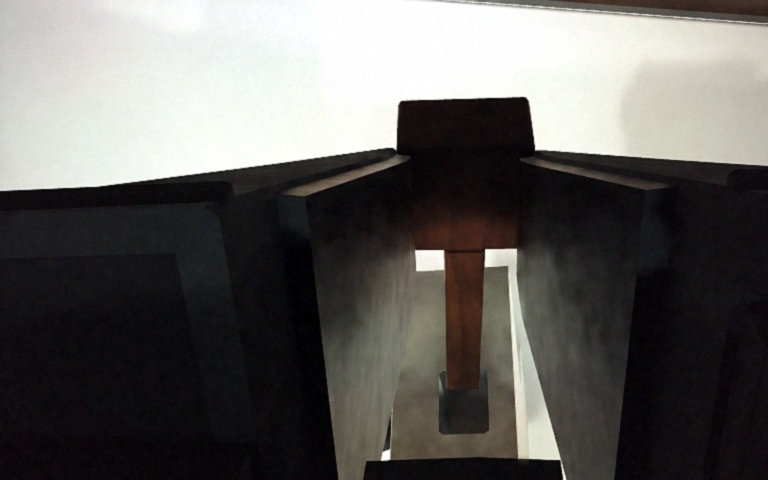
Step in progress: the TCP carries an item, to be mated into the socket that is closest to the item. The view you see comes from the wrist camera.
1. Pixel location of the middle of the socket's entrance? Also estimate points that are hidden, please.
(463, 401)
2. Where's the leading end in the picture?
(462, 378)
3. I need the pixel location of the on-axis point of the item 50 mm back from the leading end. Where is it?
(463, 176)
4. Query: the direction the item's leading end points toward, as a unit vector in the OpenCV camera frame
[0.06, 0.69, 0.72]
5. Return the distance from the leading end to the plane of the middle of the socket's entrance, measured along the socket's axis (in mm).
16.6 mm
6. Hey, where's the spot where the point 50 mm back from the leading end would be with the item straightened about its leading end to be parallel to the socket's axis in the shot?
(427, 203)
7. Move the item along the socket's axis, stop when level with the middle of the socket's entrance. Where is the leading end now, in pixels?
(470, 418)
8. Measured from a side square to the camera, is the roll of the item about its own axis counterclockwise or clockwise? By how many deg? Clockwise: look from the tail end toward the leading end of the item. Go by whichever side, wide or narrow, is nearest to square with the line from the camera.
counterclockwise, 2.0°
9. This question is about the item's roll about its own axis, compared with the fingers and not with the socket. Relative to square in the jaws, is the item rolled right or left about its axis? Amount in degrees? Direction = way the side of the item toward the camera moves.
right, 0.4°
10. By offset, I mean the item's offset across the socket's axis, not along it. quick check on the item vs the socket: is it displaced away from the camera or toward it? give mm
toward the camera, 4.1 mm
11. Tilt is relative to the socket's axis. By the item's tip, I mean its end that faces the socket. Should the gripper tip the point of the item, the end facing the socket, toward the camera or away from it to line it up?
Away from it
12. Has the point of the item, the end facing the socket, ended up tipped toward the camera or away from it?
Toward the camera
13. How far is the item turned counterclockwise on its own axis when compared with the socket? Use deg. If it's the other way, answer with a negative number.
1.2
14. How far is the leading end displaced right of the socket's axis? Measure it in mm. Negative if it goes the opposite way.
0.8
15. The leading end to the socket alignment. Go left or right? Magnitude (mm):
left, 0.8 mm
